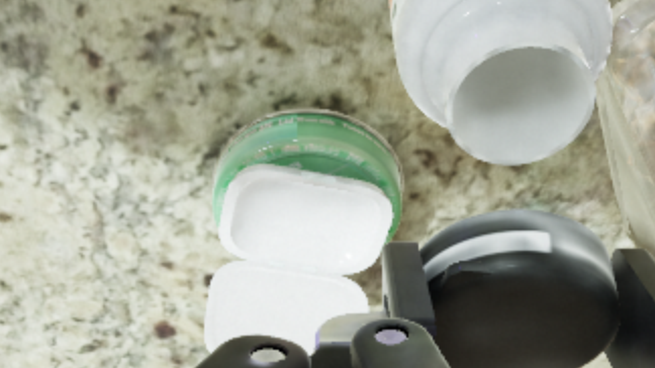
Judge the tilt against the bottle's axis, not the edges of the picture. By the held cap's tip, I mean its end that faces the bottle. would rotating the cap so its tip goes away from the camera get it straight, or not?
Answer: yes

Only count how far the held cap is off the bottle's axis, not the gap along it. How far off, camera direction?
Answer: 16.2 mm too far from the camera.

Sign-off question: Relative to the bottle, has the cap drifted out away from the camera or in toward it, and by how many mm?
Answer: Out away from the camera, 16.2 mm

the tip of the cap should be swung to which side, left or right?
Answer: left

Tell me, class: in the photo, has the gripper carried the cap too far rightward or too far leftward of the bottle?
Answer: It has carried it too far leftward.

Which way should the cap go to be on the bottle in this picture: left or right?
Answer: right
